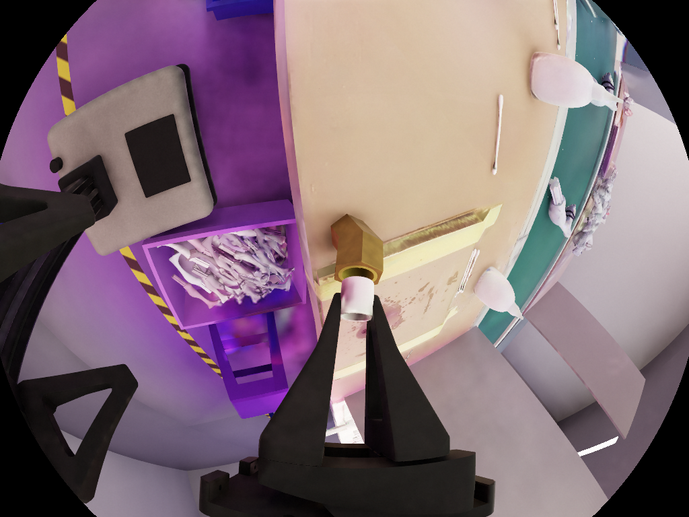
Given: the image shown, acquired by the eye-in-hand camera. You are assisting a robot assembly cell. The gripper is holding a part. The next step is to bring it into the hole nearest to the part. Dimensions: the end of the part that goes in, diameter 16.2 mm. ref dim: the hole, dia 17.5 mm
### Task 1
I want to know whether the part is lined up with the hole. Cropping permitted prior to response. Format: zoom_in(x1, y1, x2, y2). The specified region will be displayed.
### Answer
zoom_in(290, 220, 410, 340)
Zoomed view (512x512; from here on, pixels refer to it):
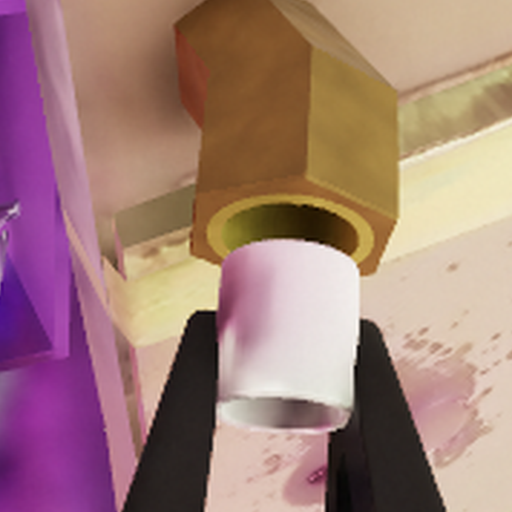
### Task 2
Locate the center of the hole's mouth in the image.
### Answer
(290, 239)
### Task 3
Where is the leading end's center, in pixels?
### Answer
(290, 268)
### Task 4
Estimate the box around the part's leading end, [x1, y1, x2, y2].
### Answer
[221, 239, 358, 294]
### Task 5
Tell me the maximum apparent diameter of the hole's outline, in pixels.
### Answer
138 px
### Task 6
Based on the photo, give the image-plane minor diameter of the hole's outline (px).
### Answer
69 px
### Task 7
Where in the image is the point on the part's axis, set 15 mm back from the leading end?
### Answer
(283, 392)
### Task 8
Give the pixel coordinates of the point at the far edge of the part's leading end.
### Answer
(288, 294)
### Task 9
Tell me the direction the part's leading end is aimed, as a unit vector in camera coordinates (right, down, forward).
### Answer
[0.07, -0.87, 0.49]
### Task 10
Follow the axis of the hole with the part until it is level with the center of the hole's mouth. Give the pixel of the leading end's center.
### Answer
(293, 203)
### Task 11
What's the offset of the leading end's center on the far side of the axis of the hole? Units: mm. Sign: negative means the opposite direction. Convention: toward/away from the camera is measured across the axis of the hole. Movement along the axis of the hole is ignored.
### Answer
-9
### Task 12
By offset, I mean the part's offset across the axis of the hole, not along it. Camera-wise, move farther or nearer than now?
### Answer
Farther
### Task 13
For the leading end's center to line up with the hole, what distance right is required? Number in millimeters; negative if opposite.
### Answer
0
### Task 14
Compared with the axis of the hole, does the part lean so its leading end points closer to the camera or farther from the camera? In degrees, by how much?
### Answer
Closer, 4°
